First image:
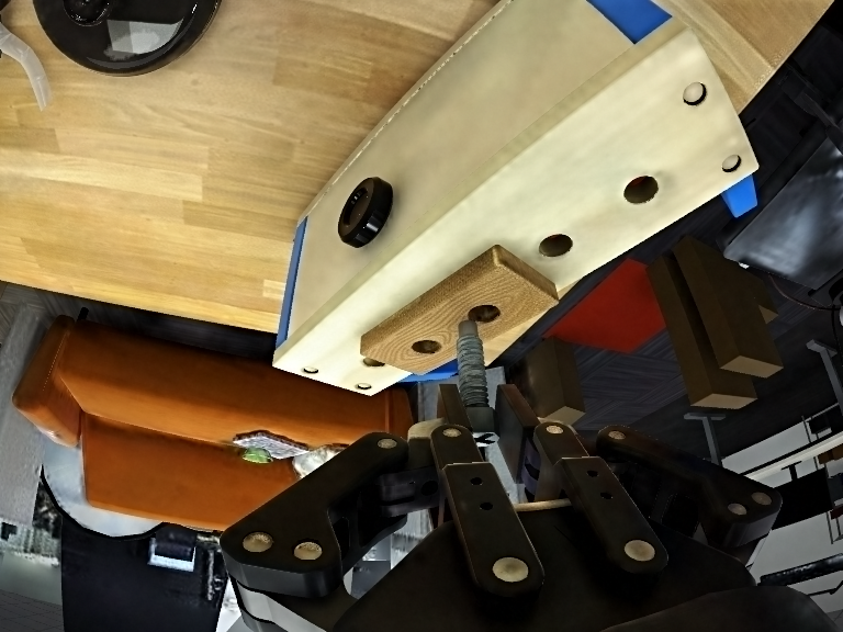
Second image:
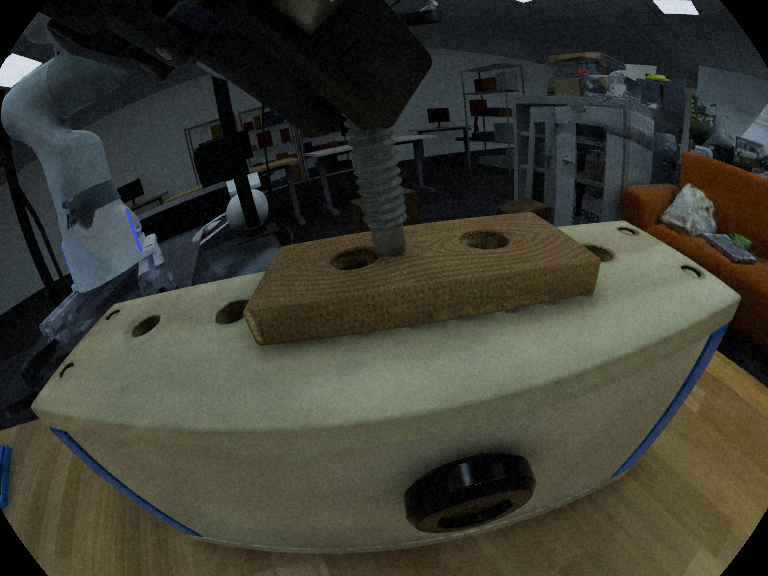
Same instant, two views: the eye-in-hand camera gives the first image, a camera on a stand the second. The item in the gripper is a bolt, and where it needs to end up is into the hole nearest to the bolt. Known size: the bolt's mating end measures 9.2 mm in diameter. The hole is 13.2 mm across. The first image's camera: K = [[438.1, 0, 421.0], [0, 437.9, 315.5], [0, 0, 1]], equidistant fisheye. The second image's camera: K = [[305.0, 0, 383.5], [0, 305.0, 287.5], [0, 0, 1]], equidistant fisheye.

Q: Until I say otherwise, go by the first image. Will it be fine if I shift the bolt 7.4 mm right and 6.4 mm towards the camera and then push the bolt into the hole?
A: No. Tilt the bolt's tail end 3° away from the camera, pivoting on its leading end. Then make that move, and push it straight in.
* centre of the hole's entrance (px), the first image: (483, 314)
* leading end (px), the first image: (467, 324)
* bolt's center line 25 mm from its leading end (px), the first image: (472, 376)
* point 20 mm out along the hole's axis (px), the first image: (489, 356)
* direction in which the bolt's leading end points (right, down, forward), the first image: [-0.02, -0.81, 0.58]
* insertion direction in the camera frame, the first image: [-0.03, -0.84, 0.54]
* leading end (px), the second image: (390, 250)
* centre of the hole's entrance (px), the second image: (354, 257)
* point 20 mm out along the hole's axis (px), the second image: (340, 184)
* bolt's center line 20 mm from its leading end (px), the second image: (378, 177)
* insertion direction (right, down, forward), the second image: [0.14, 0.85, 0.50]
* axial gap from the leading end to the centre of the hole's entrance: 0.4 mm
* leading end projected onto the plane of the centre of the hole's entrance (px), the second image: (390, 251)
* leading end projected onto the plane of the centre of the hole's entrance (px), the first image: (467, 324)
